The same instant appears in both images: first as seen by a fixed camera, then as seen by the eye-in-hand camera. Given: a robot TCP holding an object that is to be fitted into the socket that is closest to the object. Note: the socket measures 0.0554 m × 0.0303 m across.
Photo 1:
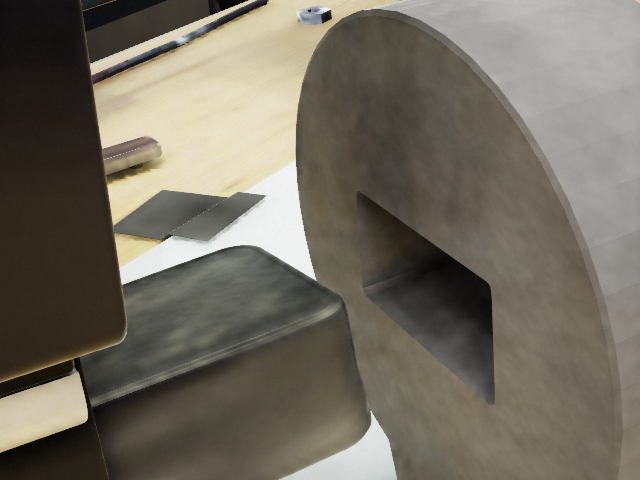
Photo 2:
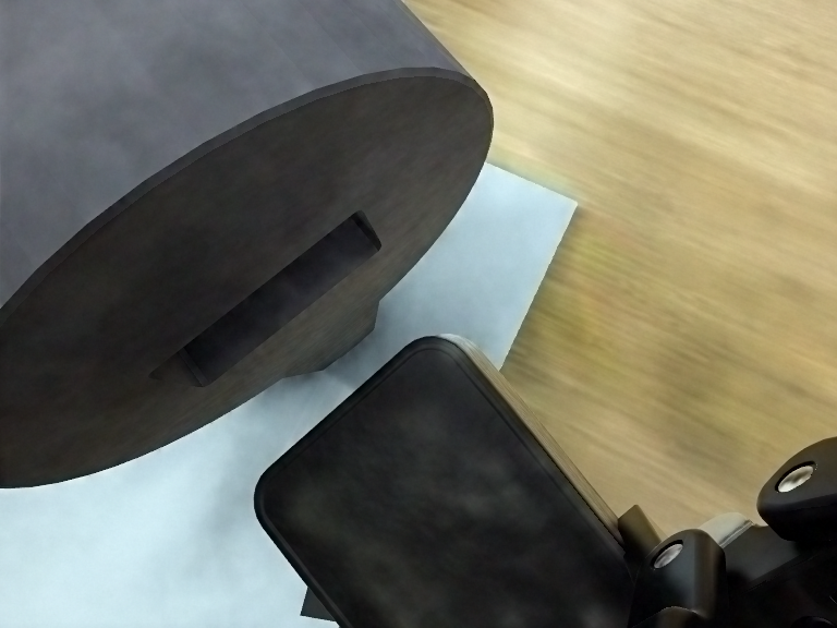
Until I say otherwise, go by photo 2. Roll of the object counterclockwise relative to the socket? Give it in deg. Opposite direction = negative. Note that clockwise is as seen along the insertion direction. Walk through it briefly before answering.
Across its leading end, its midline runs from (274, 465) to (431, 327)
Matched to the socket, that would run from (268, 468) to (433, 329)
So it's rolled about 10° counterclockwise
Answer: 10
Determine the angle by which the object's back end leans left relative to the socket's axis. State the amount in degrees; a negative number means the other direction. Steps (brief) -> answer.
Leading end at (351, 398)
50 mm back along its center line: (509, 593)
If it were straight, that would be at (505, 597)
The difference has a component of 6.0 px right
At about 5.16 px/mm, that's 6.0 / 5.16 = 1.2 mm
Its back end leans asin(1.2 / 50) = 1° that way, so its leading end points left
Answer: -1
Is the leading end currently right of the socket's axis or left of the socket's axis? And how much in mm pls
Right, 0.5 mm
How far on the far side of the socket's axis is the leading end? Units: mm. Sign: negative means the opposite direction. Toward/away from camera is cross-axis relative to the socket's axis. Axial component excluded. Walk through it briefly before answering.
Photo 2: leading end at (351, 398), socket at (277, 305)
Photo 1: leading end at (314, 325), socket at (419, 290)
Let g be the gap along the axis, d the offset away from photo 2's camera, and s the offset to the right in photo 2
s ≈ 0.5 mm
In photo 2 it looks 24.8 mm out along the axis: 0.95 g + 0.32 d = 24.8
In photo 1 it looks -0.8 mm across the axis (down is positive): 0.73 d + 0.69 s = -0.8
Solving: g = 26.6 mm, d = -1.6 mm
Answer: -1.6
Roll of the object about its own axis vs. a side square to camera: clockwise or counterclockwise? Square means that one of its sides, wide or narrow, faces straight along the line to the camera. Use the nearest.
Counterclockwise
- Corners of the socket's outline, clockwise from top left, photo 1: (354, 187), (494, 287), (494, 409), (363, 293)
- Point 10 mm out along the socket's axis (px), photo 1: (381, 305)
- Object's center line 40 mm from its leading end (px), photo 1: (137, 397)
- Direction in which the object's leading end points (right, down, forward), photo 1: [0.87, -0.32, 0.38]
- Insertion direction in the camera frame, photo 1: [0.88, -0.30, 0.36]
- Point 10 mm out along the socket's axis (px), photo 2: (304, 340)
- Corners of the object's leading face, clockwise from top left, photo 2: (244, 480), (419, 325), (441, 329), (299, 453)
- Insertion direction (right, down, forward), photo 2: [-0.63, -0.76, 0.17]
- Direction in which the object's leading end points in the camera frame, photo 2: [-0.64, -0.75, 0.16]
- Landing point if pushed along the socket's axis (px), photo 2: (277, 302)
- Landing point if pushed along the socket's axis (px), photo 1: (420, 286)
